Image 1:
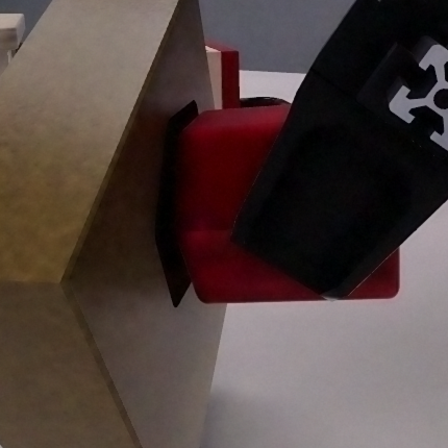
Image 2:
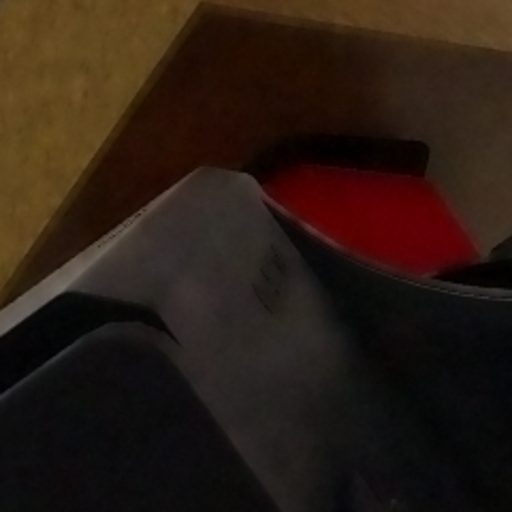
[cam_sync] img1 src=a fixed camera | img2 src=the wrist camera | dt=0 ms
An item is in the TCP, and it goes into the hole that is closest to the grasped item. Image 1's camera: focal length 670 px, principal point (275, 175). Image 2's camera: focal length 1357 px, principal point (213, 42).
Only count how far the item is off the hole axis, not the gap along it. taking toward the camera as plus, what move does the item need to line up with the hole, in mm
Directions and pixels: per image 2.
+0.8 mm
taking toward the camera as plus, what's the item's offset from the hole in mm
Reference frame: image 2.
-0.8 mm
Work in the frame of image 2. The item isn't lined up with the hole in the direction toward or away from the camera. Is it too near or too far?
Too far
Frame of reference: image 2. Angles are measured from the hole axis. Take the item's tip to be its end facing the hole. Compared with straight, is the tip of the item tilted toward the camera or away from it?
The tip is tilted 5° away from the camera.
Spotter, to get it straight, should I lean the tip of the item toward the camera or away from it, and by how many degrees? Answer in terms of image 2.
Toward the camera, 5°
